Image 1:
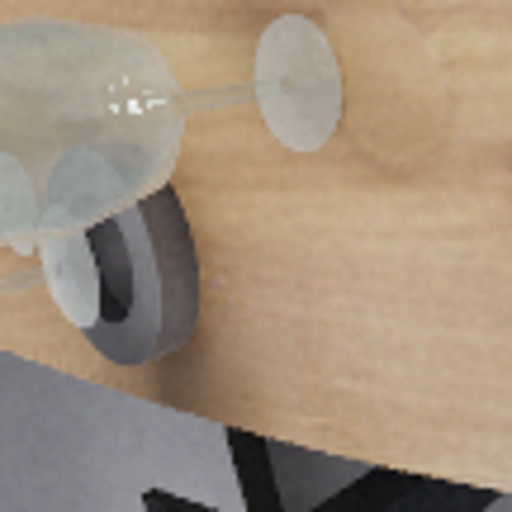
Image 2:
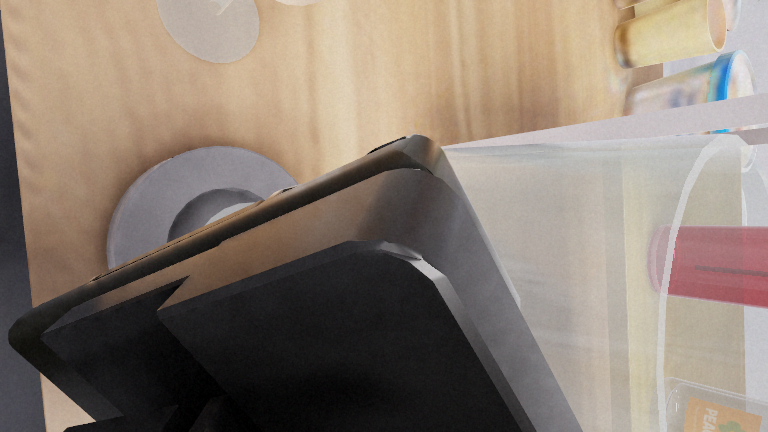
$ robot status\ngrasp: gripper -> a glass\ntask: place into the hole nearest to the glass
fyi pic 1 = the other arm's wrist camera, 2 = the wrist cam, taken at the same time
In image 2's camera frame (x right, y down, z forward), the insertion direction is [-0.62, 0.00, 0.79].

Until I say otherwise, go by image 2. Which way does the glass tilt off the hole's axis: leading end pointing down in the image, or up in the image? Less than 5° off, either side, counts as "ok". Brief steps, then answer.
Leading end at x=252, y=261
50 mm back along its center line: x=297, y=268
If it were straight, that would be at x=298, y=270
The difference has a component of 2.5 px up in the image
At about 2.4 px/mm, that's 2.5 / 2.4 = 1.0 mm
Its rear end leans asin(1.0 / 50) = 1° that way, so its leading end points down in the image
Answer: ok
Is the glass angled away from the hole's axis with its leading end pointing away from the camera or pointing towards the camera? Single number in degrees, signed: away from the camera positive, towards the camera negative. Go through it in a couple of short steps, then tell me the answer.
Leading end at x=252, y=261
50 mm back along its center line: x=297, y=268
If it were straight, that would be at x=298, y=270
The difference has a component of 1.0 px towards the camera
At about 2.12 px/mm, that's 1.0 / 2.12 = 0.5 mm
Its rear end leans asin(0.5 / 50) = 1° that way, so its leading end points away from the camera
Answer: +1
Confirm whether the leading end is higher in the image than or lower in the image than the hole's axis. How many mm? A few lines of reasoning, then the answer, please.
Leading end at x=252, y=261, hole at x=230, y=246
Gap along the axis ≈ 24.4 mm
Pushed straight in, it lands at x=235, y=257
Its miss has a component of 9.6 px down in the image
Scale that way ≈ 1.84 px/mm
Offset = 9.6 / 1.84 = 5.2 mm
Answer: 5.2 mm lower
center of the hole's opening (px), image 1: x=98, y=259
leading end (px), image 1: x=68, y=267
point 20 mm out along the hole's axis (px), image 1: x=69, y=267
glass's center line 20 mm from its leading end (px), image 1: x=38, y=276
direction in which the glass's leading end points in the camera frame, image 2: [-0.62, 0.02, 0.79]
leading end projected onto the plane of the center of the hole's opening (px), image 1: x=103, y=256
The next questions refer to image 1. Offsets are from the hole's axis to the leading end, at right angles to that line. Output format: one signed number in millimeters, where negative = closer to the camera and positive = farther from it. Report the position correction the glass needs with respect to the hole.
6.4
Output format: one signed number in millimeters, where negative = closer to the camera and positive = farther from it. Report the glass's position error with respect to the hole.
-6.4
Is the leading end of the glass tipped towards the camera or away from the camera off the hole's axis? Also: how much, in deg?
1° towards
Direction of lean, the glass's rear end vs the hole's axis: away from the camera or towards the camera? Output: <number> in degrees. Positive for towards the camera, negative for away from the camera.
-1
